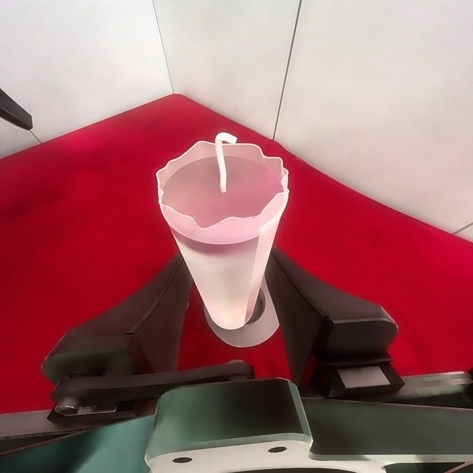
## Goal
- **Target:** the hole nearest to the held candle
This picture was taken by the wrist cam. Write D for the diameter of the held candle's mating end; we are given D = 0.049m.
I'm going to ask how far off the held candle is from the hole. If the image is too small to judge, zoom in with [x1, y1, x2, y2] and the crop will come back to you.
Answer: [130, 170, 350, 390]
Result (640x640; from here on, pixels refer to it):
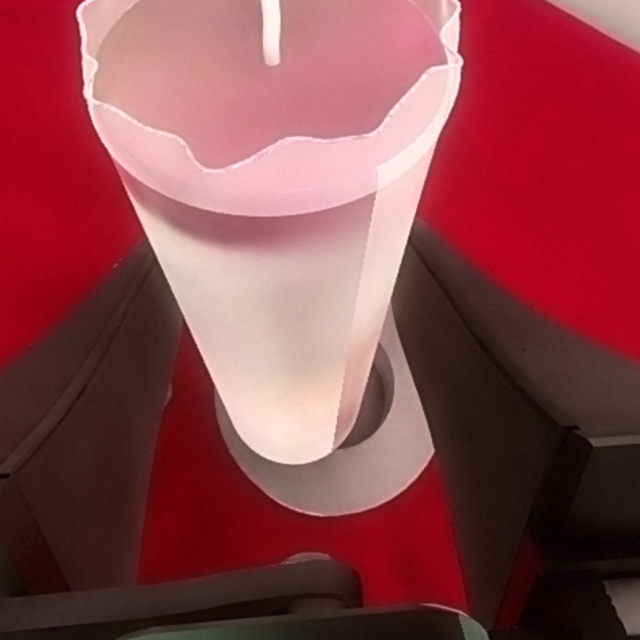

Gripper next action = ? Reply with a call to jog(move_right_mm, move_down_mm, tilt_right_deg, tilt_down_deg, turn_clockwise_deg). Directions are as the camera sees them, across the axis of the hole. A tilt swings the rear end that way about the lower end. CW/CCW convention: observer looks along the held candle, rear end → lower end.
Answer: jog(14.4, -6.6, 1, 5, 0)
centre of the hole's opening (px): [331, 379]
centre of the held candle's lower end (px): [293, 392]
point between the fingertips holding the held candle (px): [285, 258]
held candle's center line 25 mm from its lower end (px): [292, 370]
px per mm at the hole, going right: 2.6

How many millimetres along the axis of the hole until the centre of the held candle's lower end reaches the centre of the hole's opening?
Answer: Unclear when looking along the axis: roughly 1 to 24 mm. A side view would settle it.
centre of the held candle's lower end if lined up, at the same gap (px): [332, 374]
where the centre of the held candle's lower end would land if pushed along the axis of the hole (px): [293, 396]
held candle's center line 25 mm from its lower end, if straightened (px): [293, 376]
